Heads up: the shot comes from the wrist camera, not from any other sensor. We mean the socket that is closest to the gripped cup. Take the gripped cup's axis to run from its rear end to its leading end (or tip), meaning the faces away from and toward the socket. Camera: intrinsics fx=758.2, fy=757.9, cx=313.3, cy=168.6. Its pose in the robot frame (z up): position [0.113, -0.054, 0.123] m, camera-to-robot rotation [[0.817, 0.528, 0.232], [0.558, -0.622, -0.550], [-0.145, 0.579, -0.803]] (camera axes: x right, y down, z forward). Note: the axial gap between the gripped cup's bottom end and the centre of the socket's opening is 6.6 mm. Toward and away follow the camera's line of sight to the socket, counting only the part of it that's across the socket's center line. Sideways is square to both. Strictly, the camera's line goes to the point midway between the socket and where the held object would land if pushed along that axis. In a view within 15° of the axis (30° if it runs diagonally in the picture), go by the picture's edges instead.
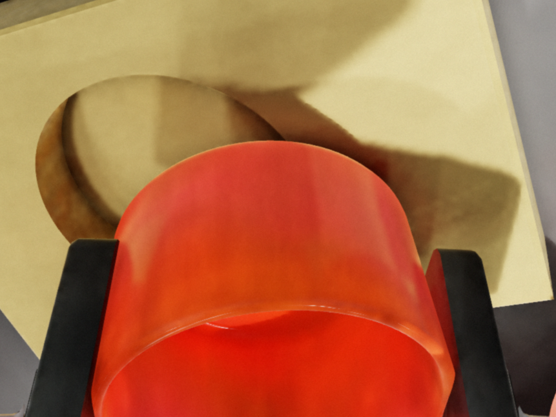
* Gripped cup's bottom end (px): (263, 243)
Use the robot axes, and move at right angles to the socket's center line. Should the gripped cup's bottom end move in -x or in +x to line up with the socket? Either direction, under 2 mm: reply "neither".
-x
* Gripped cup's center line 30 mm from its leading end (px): (274, 393)
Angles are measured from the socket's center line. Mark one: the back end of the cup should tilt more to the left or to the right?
left
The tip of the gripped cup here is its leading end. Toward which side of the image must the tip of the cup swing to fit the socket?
Right
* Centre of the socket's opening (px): (173, 201)
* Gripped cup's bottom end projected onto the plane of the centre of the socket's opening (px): (270, 219)
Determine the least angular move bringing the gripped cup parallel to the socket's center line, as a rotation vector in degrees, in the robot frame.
[3, -15, 0]
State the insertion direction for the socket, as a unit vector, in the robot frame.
[0.00, 0.00, -1.00]
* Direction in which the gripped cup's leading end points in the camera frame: [-0.10, -0.66, 0.74]
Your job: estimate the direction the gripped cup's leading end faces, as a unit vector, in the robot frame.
[-0.26, -0.05, -0.96]
